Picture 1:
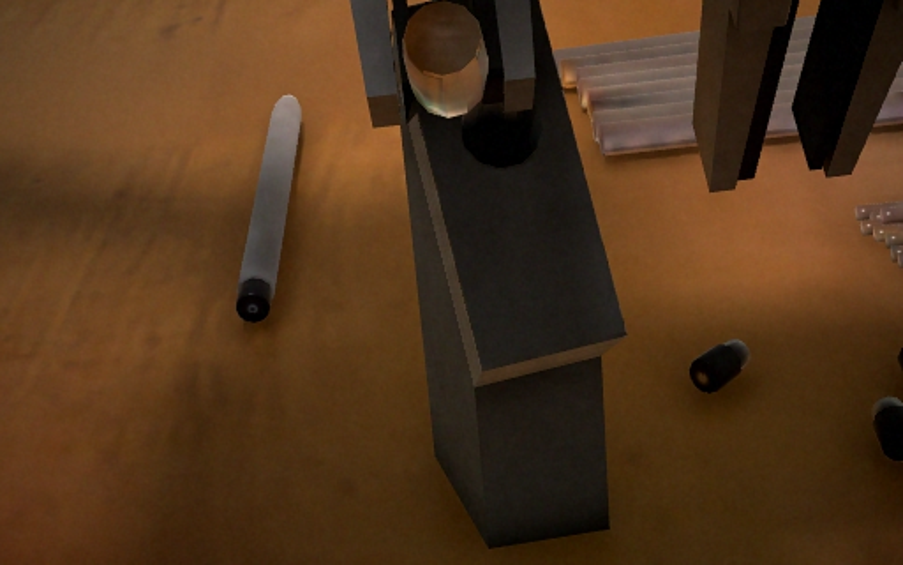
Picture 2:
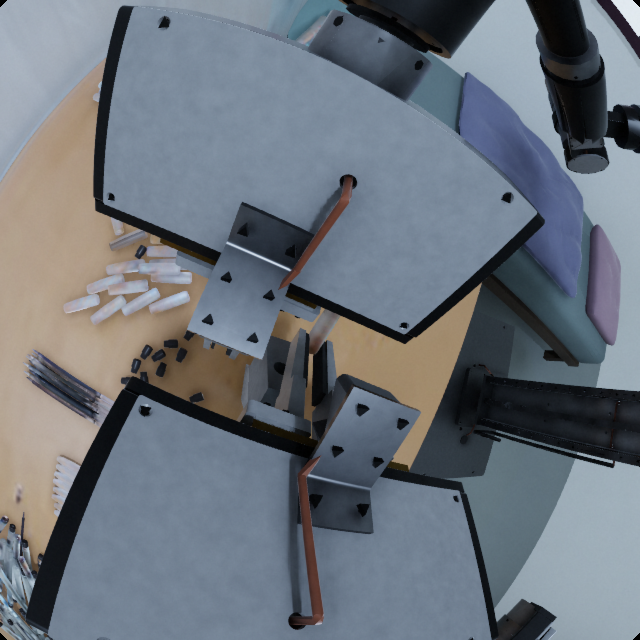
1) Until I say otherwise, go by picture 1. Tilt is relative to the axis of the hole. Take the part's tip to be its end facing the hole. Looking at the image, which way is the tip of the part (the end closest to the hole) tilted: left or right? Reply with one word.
right

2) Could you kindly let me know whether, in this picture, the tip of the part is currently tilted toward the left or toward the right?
The tip is tilted toward the right.

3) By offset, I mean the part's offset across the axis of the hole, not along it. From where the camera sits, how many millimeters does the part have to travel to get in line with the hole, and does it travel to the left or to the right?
8.4 mm, to the right

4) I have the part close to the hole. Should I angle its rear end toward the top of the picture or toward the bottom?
Top

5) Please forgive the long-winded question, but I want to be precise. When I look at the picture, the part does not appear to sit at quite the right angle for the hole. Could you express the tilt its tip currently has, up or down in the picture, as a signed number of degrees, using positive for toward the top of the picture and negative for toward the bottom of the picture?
+7°

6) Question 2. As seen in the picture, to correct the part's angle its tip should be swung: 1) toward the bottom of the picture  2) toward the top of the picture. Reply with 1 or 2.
1

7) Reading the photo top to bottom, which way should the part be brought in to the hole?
Toward the bottom

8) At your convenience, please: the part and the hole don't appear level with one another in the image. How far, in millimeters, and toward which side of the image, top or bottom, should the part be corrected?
Toward the bottom, 1.3 mm

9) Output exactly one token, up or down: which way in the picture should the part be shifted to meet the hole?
down
